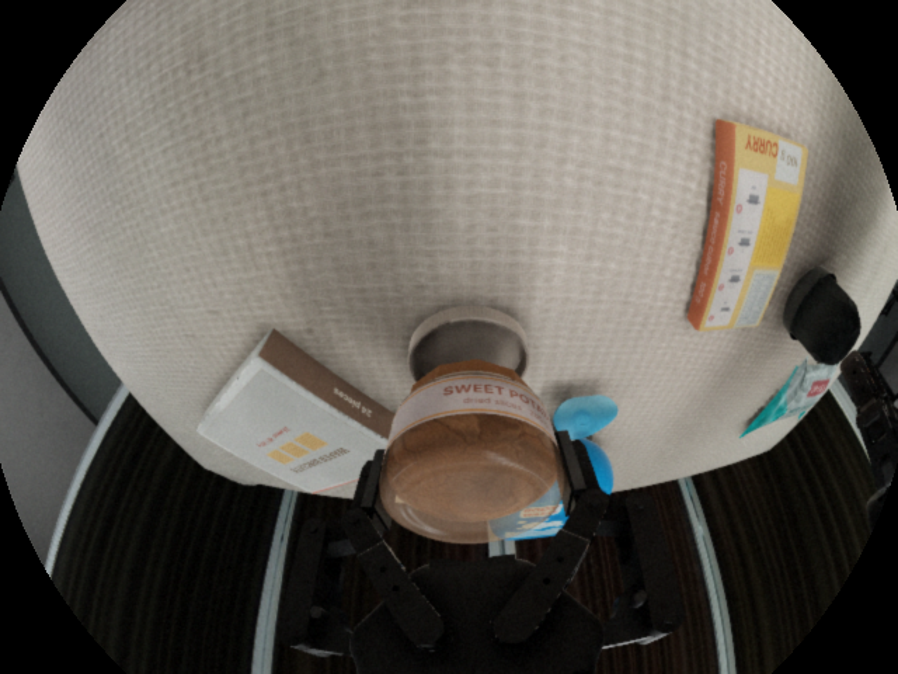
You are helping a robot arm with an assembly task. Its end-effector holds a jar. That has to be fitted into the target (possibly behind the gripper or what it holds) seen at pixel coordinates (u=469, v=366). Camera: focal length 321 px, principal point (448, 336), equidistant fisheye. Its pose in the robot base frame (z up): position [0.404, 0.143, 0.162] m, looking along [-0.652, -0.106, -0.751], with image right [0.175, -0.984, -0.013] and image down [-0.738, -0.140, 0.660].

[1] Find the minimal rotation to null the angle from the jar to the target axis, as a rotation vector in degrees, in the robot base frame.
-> [4, -13, 0]
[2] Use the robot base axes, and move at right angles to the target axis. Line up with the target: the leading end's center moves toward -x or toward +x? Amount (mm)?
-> 3 mm -x
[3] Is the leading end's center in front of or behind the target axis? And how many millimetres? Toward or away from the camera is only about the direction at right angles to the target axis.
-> 3 mm in front
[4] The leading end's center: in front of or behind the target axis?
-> In front
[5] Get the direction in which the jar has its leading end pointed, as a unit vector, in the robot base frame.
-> [-0.22, -0.07, -0.97]
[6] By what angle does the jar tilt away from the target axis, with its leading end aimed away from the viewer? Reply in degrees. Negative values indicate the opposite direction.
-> +13.4
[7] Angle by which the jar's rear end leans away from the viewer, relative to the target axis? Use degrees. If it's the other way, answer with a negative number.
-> -13.4
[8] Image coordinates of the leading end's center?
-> (470, 415)
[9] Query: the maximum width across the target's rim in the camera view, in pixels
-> 115
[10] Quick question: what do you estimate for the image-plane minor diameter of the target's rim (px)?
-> 80
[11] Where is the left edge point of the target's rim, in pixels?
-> (411, 368)
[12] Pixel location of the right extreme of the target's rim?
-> (526, 363)
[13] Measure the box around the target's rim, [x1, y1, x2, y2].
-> [411, 320, 526, 401]
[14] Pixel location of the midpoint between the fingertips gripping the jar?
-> (472, 447)
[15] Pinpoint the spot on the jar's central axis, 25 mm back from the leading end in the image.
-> (471, 447)
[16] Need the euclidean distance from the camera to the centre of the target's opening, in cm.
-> 21.5 cm
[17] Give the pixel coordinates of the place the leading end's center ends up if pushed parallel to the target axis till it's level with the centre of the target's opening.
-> (468, 362)
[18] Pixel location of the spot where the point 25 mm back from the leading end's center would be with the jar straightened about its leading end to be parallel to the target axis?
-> (471, 453)
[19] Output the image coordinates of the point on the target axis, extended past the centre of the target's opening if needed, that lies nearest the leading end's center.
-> (471, 418)
